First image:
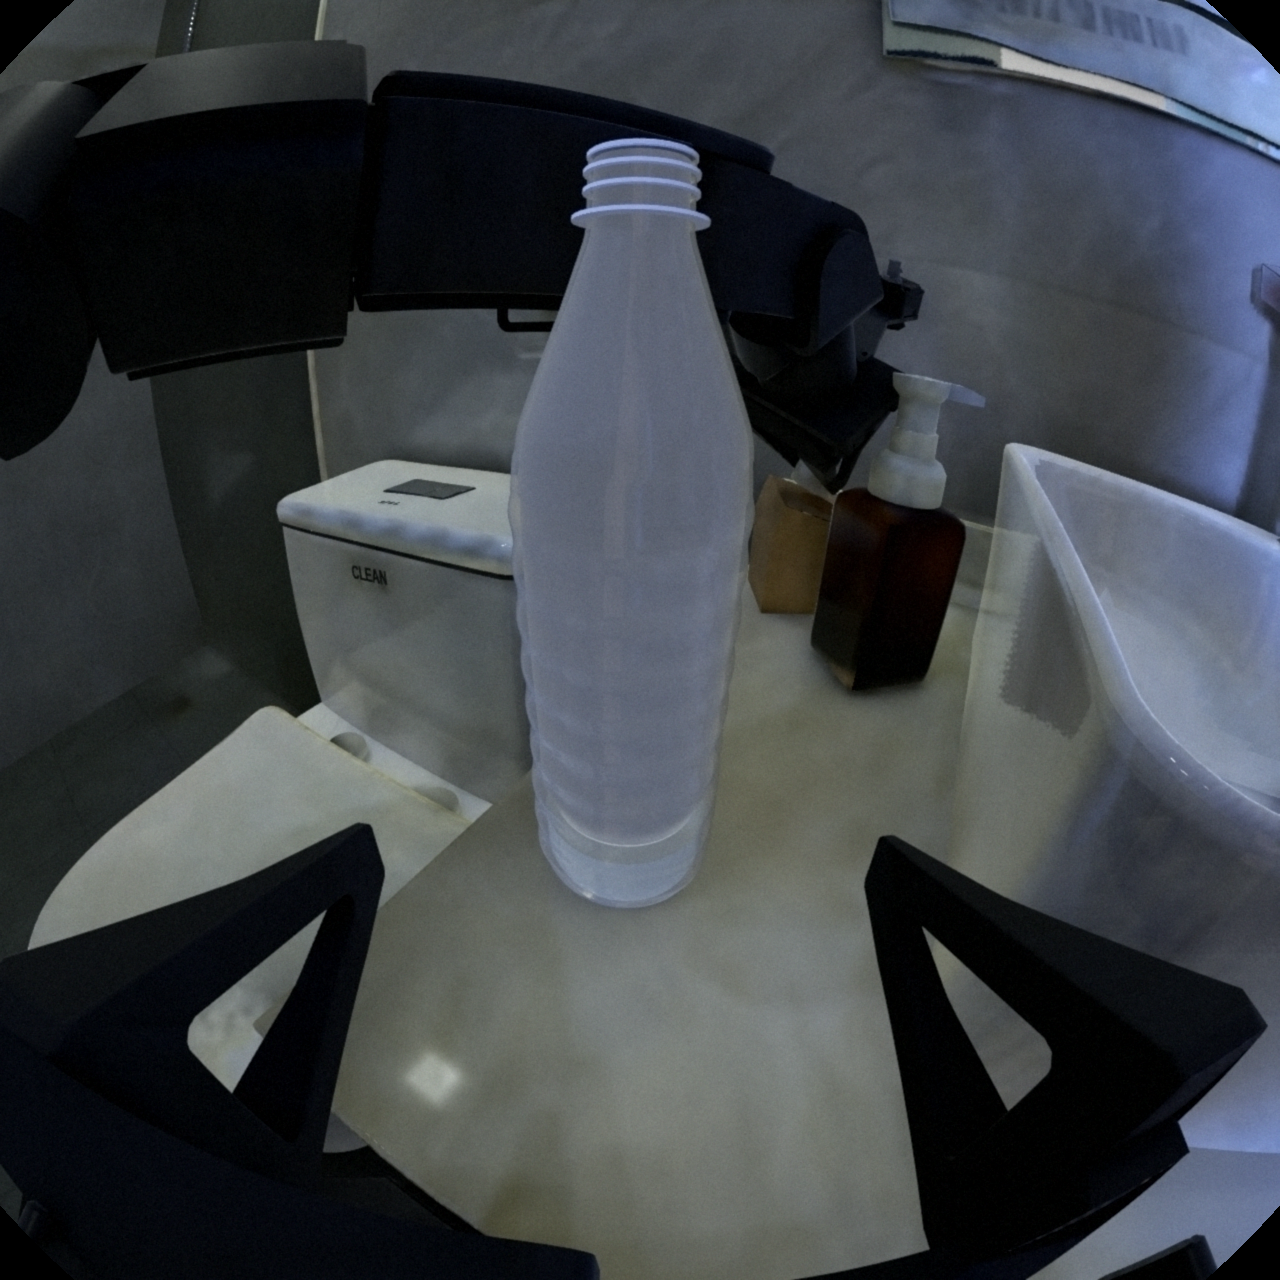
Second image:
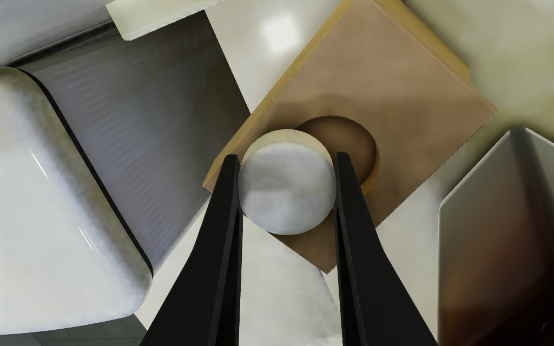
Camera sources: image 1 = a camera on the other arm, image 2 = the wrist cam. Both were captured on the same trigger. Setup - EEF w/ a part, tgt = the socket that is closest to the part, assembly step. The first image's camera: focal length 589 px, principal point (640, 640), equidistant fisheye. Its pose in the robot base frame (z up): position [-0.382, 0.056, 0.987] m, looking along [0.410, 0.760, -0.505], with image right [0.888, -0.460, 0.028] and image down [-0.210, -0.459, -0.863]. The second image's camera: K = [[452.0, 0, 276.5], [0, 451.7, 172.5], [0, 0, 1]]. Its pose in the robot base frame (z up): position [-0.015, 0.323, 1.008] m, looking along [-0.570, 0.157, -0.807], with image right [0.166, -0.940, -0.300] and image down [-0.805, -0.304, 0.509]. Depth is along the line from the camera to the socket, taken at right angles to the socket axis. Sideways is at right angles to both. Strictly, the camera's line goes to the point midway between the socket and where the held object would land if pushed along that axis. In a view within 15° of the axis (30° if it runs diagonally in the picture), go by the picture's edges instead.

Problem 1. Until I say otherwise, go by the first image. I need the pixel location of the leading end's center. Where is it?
(809, 486)
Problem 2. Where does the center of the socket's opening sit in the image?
(821, 504)
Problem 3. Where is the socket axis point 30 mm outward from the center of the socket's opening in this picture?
(840, 466)
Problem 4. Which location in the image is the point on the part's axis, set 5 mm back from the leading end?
(813, 480)
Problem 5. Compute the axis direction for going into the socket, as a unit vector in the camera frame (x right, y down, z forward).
[-0.30, 0.77, 0.56]
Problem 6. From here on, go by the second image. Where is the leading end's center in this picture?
(287, 174)
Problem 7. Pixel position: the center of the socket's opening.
(328, 164)
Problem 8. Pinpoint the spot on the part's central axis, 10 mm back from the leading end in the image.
(286, 185)
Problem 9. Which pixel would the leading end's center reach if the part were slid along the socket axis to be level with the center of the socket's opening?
(287, 167)
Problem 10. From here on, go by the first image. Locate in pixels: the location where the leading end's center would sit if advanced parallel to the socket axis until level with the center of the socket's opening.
(806, 494)
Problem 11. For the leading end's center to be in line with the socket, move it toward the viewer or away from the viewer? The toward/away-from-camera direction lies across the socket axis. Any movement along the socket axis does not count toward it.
Toward
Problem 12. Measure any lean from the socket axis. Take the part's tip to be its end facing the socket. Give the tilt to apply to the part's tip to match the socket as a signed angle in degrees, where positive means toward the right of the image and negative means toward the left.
+3.1°
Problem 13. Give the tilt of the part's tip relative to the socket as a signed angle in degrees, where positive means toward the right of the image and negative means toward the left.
-3.1°
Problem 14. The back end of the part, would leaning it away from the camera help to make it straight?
No
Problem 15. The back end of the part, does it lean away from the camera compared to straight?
Yes
